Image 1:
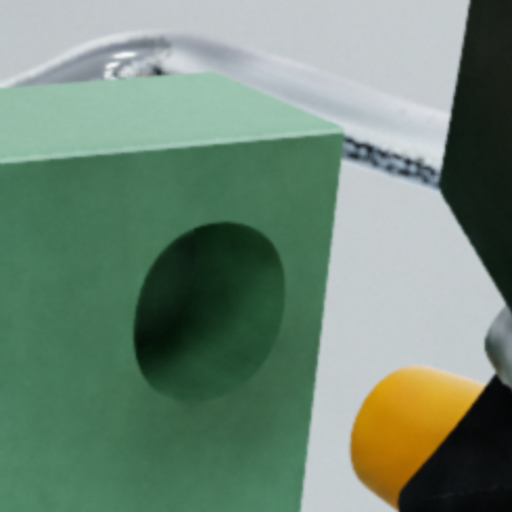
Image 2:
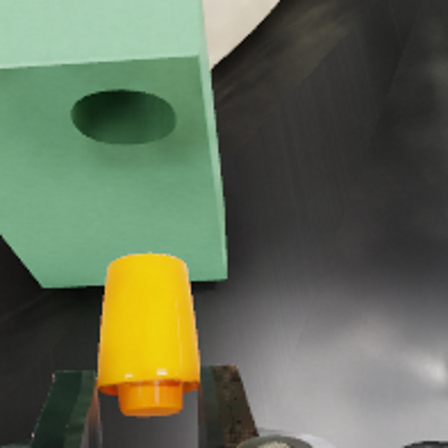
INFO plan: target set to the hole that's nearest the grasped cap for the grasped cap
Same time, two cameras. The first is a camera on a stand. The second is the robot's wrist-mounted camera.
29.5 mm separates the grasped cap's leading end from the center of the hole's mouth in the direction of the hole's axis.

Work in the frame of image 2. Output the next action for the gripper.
Move the grasped cap 5 mm left and 4 mm to the near side. Then guide it straight in.

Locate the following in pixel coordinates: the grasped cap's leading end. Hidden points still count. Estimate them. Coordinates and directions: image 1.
(400, 428)

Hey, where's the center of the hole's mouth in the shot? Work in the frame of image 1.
(210, 312)

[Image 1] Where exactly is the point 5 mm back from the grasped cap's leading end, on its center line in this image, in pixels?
(430, 444)

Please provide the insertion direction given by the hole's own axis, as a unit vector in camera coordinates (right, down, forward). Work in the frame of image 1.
[-0.68, -0.30, 0.67]

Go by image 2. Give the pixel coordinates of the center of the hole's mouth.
(124, 119)

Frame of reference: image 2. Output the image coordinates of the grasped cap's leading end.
(147, 265)

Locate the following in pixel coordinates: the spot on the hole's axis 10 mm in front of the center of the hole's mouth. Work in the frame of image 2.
(123, 163)

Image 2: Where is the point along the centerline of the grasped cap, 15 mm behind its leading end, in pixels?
(148, 343)

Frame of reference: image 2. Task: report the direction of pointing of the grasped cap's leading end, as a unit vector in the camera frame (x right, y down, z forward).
[-0.04, -0.93, 0.36]

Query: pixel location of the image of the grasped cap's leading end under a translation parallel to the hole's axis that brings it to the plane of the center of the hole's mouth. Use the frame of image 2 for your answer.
(147, 129)

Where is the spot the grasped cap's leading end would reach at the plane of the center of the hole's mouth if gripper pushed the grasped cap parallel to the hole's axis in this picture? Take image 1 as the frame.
(234, 348)
